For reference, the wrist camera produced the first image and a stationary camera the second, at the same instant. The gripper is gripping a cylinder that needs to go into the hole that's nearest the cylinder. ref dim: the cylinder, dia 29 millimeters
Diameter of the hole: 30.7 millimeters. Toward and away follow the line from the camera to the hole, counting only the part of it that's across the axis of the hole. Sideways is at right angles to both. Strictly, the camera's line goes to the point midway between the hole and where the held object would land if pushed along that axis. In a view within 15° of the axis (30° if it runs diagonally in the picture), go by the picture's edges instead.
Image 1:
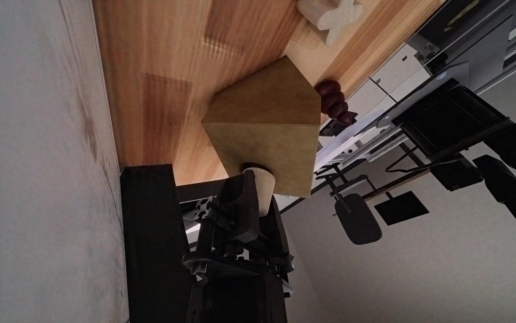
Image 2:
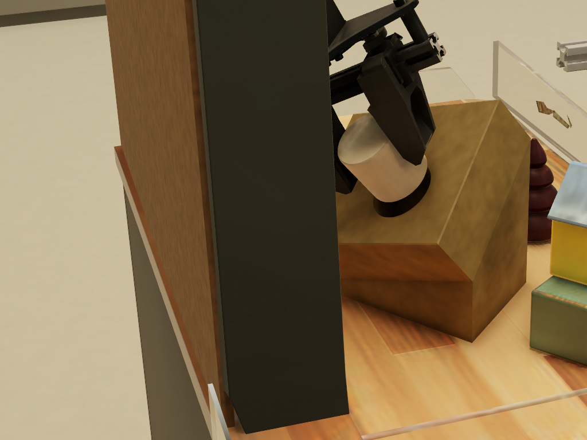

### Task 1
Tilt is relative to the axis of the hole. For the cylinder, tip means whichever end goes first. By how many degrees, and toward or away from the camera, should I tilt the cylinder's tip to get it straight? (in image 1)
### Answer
2.0 degrees, away from the camera.
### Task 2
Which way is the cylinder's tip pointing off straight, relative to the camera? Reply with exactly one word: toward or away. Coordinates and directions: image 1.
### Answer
toward
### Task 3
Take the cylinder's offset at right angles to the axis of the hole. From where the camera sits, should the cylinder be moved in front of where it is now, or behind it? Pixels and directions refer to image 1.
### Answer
behind
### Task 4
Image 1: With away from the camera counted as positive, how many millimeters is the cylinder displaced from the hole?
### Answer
-2 mm
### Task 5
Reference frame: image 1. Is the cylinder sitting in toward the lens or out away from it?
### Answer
in
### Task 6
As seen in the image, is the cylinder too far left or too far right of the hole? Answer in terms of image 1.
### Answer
Too far right
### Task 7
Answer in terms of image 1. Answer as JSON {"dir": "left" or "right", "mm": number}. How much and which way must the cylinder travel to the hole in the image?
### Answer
{"dir": "left", "mm": 4}
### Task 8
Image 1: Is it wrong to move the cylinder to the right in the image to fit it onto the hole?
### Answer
Yes
